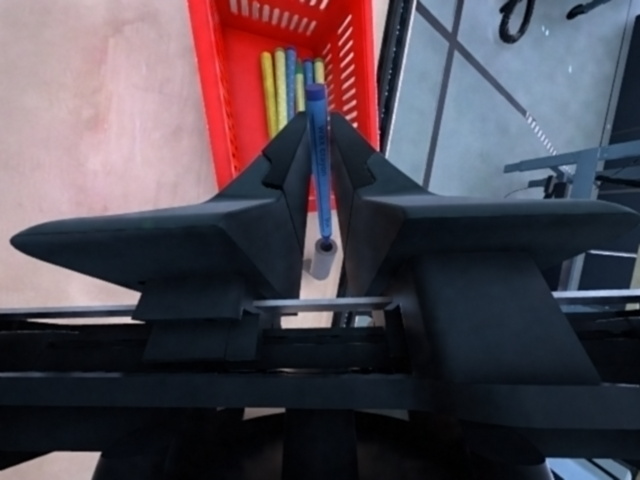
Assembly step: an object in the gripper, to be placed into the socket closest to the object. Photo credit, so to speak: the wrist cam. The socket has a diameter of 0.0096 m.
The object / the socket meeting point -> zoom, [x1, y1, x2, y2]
[290, 180, 390, 280]
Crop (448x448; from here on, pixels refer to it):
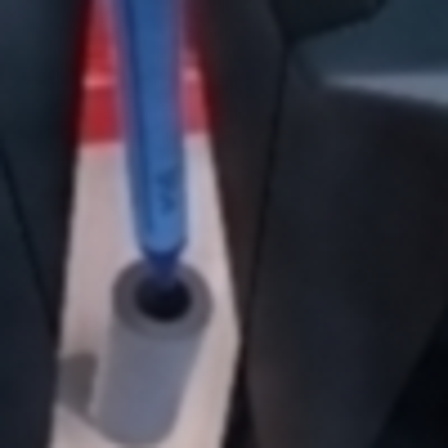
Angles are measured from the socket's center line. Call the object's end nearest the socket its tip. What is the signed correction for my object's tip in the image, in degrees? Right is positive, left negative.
-11°
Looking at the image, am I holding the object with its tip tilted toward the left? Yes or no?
No
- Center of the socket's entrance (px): [162, 297]
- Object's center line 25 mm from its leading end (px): [157, 178]
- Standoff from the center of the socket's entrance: 0.0028 m
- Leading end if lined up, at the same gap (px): [165, 287]
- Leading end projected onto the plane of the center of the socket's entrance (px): [163, 295]
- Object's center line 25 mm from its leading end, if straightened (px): [192, 180]
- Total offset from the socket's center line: 0.0004 m
